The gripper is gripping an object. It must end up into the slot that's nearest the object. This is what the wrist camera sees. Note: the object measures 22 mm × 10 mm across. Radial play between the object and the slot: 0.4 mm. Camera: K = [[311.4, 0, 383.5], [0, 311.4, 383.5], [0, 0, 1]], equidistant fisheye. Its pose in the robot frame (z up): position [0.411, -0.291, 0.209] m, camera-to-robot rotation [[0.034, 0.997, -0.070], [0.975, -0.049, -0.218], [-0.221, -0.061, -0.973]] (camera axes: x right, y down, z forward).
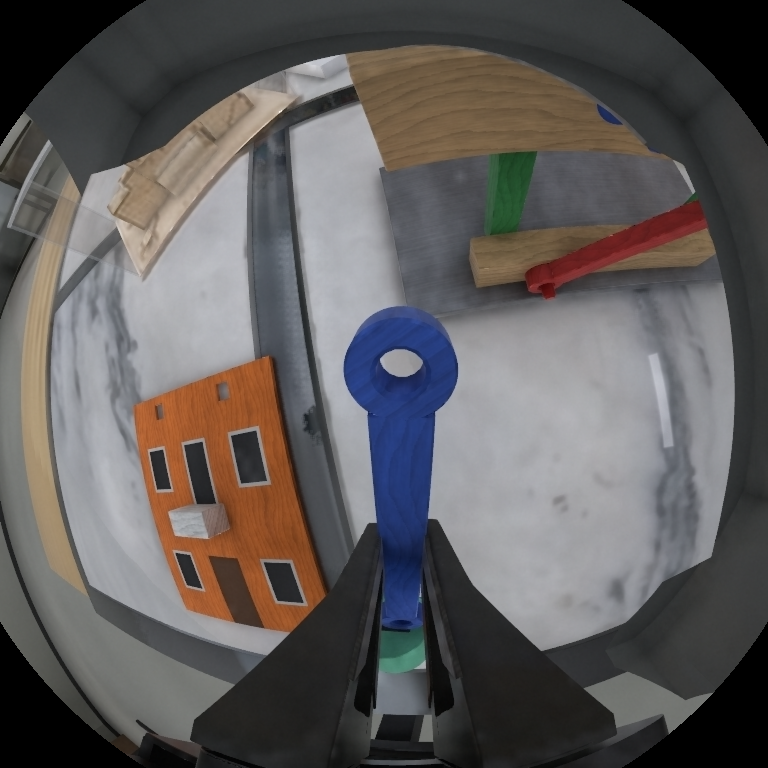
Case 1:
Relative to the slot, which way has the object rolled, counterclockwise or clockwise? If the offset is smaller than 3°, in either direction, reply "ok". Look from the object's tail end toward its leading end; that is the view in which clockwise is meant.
counterclockwise
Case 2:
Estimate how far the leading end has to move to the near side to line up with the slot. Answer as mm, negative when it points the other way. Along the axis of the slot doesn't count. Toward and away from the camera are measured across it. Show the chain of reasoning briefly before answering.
Leading end at (401, 621), slot at (387, 621)
Gap along the axis ≈ 3.0 mm
Pushed straight in, it lands at (402, 623)
Its miss has a component of 6.6 px to the near side
Scale that way ≈ 1.58 px/mm
Offset = 6.6 / 1.58 = 4.2 mm
So: -4.2
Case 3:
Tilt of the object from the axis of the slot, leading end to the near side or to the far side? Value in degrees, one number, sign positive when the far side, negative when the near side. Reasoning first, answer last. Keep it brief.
Leading end at (401, 621)
50 mm back along its center line: (402, 582)
If it were straight, that would be at (387, 576)
The difference has a component of 10.4 px to the near side
At about 2.02 px/mm, that's 10.4 / 2.02 = 5.1 mm
Its tail end leans asin(5.1 / 50) = 6° that way, so its leading end points to the far side
So: +6
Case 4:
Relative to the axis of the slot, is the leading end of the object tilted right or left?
left
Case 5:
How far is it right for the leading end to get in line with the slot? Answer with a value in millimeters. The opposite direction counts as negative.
-7.0
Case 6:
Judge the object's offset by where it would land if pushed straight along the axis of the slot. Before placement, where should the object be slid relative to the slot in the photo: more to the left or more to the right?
It should be slid more to the left.
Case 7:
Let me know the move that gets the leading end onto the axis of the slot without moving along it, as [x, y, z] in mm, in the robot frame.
[-0.1, -8.2, -0.6]
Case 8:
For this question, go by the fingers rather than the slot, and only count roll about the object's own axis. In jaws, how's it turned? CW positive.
+3°
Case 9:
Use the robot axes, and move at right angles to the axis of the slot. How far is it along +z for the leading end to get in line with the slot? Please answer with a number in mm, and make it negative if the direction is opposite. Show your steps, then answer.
Move right ≈ -7.0 mm, along [-0.23, 0.89, -0.39]
Move to the far side ≈ 4.2 mm, along [-0.41, -0.45, -0.79]
z: -7.0 × -0.39 + 4.2 × -0.79 = -0.6 mm
So: -0.6
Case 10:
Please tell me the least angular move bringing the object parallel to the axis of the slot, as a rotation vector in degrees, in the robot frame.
[4, -3, 7]
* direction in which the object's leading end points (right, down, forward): [0.04, 0.89, 0.46]
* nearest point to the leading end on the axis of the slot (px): (386, 619)
